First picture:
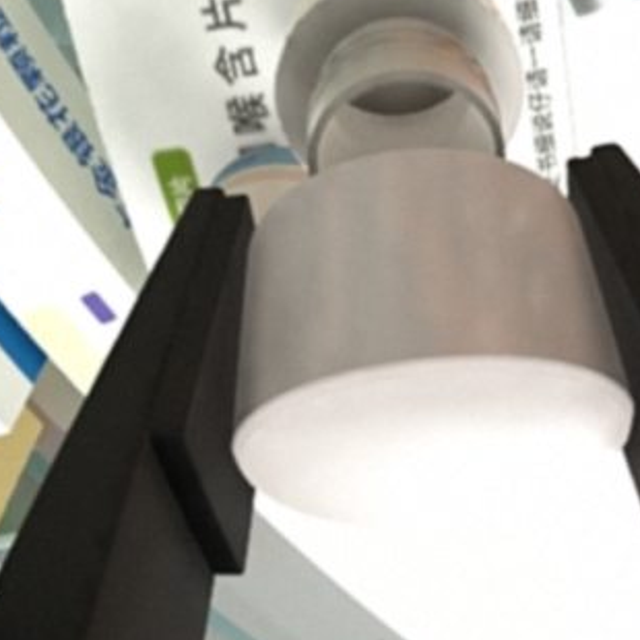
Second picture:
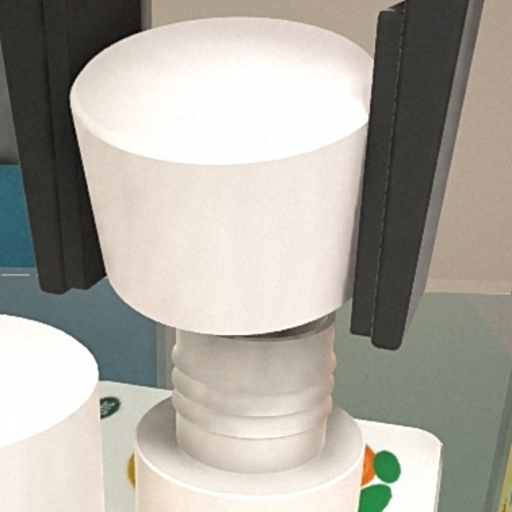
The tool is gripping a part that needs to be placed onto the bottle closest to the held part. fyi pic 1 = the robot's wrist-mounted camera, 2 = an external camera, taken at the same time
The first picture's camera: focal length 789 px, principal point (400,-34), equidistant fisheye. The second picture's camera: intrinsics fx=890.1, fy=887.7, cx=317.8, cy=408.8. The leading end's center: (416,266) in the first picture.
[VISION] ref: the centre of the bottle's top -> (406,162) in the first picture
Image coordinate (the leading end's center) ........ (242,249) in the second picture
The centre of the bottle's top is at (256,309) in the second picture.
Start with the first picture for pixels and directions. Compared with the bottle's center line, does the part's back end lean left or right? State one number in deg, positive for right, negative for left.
0.3

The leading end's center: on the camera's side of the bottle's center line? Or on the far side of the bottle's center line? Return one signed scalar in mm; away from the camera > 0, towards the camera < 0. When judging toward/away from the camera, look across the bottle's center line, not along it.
8.1

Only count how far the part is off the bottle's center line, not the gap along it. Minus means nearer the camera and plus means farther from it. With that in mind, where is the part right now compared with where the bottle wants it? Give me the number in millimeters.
+8.1 mm

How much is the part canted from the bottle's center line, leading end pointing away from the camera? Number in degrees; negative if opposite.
-17.6

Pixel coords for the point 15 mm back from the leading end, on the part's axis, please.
(427,371)

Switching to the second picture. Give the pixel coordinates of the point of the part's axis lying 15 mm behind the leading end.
(235,158)

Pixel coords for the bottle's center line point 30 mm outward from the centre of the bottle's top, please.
(265,120)

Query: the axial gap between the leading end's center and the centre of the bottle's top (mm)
12.5

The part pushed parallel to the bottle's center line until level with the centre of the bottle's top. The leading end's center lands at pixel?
(239,326)

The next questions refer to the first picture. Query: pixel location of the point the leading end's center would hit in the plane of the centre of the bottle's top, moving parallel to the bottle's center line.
(411,215)

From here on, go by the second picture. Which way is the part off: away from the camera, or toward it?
toward

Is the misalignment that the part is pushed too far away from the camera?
No

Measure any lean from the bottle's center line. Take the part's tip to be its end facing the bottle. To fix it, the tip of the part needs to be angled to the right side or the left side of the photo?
It needs to be angled to the left side.

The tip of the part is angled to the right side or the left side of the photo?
It is angled to the right side.
